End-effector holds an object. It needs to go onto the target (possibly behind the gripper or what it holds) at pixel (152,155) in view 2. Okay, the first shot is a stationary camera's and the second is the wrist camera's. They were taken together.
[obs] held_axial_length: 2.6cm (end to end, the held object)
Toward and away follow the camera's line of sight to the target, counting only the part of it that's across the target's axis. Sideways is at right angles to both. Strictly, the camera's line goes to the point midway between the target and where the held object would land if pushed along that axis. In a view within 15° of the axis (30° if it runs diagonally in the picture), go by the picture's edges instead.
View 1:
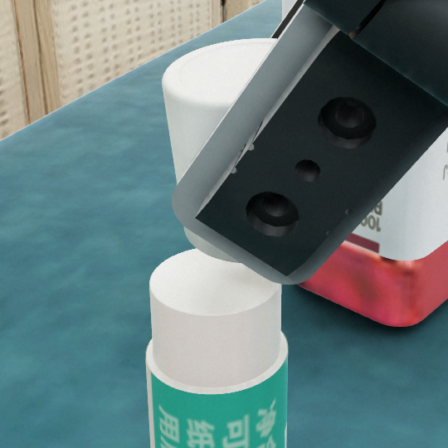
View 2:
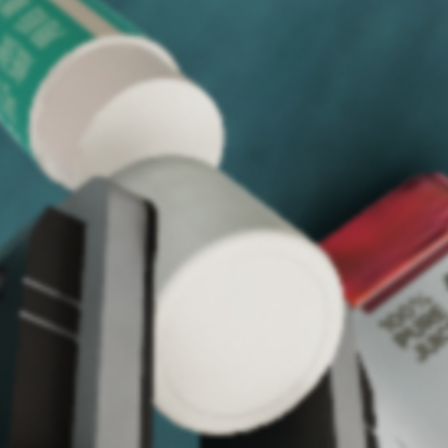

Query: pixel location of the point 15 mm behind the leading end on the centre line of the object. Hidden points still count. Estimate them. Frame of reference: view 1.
[254, 133]
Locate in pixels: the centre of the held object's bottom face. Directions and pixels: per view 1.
[262, 216]
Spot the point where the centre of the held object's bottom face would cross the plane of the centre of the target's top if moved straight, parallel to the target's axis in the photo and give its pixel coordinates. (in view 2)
[117, 205]
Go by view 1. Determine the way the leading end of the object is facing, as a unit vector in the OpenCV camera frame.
[0.05, 0.89, 0.45]
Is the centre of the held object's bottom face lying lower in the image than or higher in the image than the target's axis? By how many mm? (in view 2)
8 mm lower
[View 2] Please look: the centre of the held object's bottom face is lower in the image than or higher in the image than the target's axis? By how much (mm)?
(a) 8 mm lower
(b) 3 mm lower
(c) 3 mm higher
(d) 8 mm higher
a
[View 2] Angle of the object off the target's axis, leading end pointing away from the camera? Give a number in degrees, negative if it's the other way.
7
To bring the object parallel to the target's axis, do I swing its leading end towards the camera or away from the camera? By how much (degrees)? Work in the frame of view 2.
7° towards
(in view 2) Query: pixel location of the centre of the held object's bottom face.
[158, 248]
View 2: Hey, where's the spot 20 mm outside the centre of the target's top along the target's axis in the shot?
[224, 222]
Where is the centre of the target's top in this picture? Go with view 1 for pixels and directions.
[216, 276]
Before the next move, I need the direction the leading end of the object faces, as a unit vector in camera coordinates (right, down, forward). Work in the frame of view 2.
[-0.42, -0.42, 0.81]
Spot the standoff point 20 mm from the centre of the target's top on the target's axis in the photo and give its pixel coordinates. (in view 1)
[213, 167]
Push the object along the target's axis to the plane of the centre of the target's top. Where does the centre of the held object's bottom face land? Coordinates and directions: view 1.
[263, 283]
